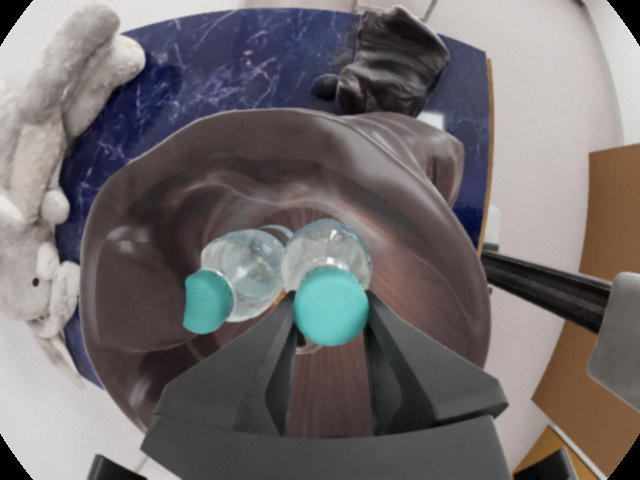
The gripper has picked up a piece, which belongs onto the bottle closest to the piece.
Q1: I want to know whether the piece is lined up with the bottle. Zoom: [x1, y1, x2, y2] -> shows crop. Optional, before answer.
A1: [260, 210, 390, 340]
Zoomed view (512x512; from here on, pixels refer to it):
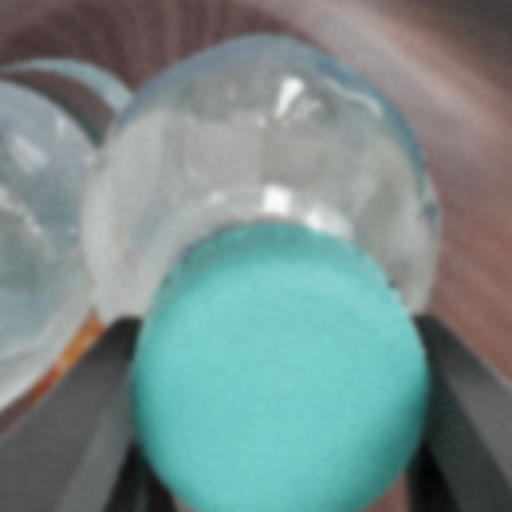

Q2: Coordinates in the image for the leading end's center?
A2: (276, 357)

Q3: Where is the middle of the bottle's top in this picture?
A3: (257, 308)

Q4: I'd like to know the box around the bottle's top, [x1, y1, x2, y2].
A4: [132, 184, 382, 423]

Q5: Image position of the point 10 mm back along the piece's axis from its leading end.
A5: (279, 386)

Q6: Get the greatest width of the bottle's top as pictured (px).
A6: 250

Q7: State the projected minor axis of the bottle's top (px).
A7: 235

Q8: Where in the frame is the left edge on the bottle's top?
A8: (132, 307)

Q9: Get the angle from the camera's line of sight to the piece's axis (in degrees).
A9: 18.2

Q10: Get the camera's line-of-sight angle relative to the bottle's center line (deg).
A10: 16.2

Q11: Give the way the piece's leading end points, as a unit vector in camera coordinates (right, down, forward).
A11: [0.01, -0.08, 1.00]

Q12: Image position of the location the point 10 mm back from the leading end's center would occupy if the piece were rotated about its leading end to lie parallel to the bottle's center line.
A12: (277, 387)

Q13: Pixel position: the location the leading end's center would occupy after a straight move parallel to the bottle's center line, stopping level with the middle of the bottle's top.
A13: (275, 319)

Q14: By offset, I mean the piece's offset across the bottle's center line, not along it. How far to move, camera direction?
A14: 1.5 mm toward the camera.

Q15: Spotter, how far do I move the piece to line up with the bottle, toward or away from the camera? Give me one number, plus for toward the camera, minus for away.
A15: +1.5 mm
